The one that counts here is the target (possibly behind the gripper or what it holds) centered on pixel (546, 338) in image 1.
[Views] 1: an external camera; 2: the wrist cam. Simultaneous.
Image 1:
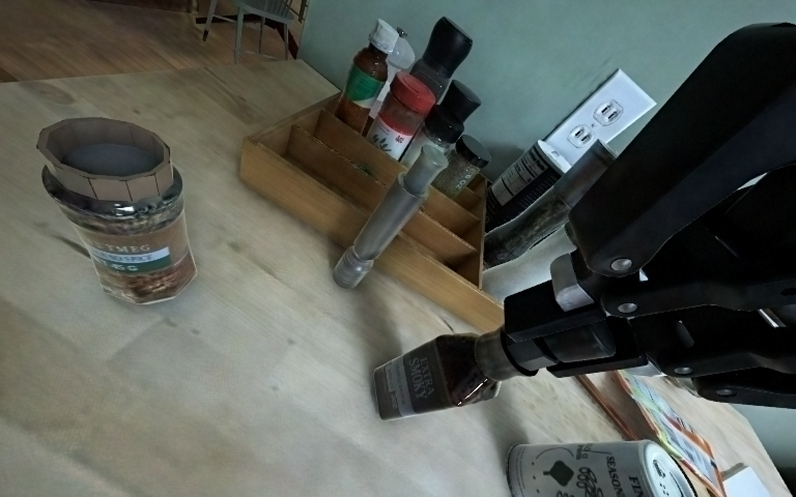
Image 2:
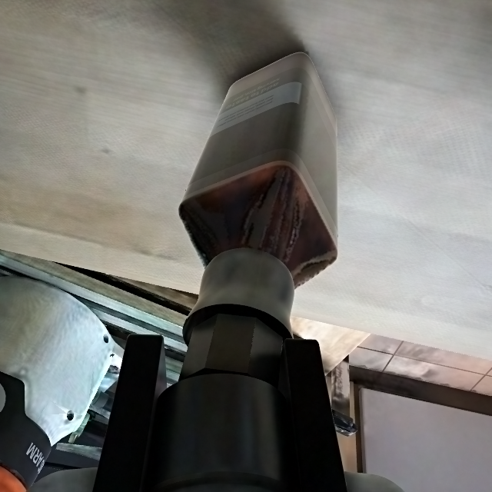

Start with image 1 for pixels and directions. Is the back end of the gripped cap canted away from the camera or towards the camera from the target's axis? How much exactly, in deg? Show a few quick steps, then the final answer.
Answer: If it were straight, the gripped cap would be seen about 62° from end-on
It's seen about 70° from end-on
Its back end leans 70 - 62 = 8° away from the camera, so its leading end points towards the camera
Answer: away, 8°
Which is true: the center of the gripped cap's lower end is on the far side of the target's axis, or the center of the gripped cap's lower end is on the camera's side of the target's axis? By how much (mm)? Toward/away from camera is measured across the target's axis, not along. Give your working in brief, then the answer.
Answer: Image 1: leading end at (552, 331), target at (546, 338)
Image 2: leading end at (222, 410), target at (227, 398)
Let g be the gap along the axis, d the offset away from image 1's camera, and s the offset downward in image 1
s ≈ -2.0 mm
In image 1 it looks 4.1 mm out along the axis: 0.87 g + 0.49 d = 4.1
In image 2 it looks 2.5 mm out along the axis: 0.87 g - 0.33 d + 0.36 s = 2.5
Solving: g = 4.1 mm, d = 1.1 mm
Answer: far side, 1.1 mm
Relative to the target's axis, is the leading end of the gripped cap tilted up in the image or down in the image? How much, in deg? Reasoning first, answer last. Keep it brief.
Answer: Leading end at (552, 331)
10 mm back along its center line: (575, 325)
If it were straight, that would be at (573, 323)
The difference has a component of 2.5 px down in the image
At about 2.64 px/mm, that's 2.5 / 2.64 = 0.9 mm
Its back end leans asin(0.9 / 10) = 5° that way, so its leading end points up in the image
Answer: up, 5°
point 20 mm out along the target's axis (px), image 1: (588, 323)
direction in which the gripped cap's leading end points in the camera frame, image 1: [-0.62, 0.45, 0.64]
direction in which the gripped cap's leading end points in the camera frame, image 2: [-0.02, -0.66, 0.75]
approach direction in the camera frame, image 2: [0.15, -0.66, 0.74]
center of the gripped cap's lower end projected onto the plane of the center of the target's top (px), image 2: (226, 392)
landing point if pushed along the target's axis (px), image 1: (544, 334)
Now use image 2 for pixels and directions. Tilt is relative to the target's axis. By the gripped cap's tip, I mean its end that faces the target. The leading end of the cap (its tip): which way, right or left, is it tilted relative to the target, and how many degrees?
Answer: Left, 10°
